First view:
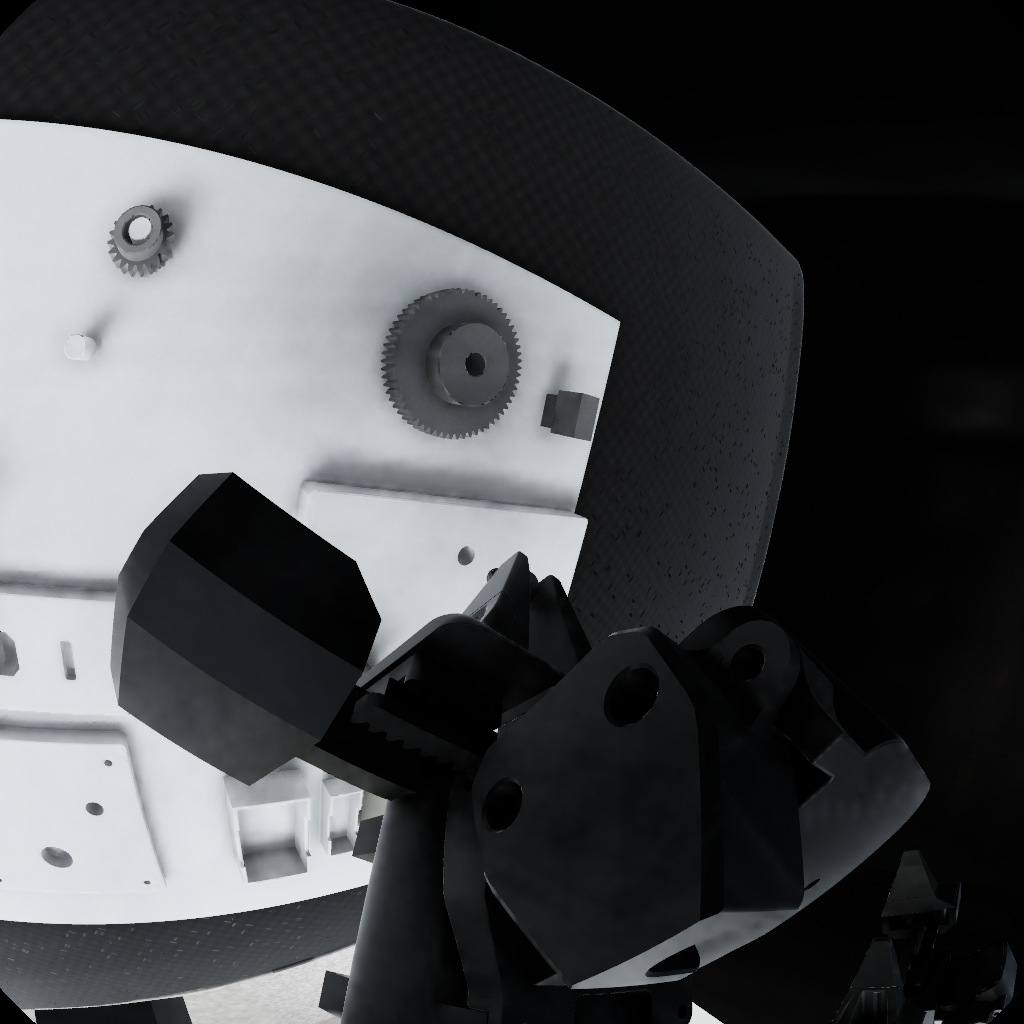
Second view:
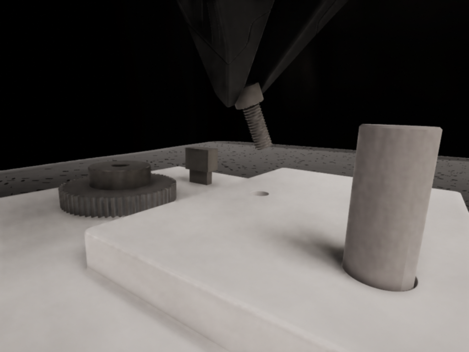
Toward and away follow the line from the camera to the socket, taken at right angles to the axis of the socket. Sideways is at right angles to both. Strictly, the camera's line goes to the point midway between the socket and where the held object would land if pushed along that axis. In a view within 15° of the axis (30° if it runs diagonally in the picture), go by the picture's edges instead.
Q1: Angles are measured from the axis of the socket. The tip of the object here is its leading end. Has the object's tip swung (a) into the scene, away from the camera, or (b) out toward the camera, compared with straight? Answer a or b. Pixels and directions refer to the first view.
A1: a

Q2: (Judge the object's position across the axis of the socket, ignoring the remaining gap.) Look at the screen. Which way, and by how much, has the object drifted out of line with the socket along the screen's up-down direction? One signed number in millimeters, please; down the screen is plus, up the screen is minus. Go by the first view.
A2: +1.6 mm

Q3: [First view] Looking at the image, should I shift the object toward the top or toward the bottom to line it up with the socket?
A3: Shift it toward the top of the image.
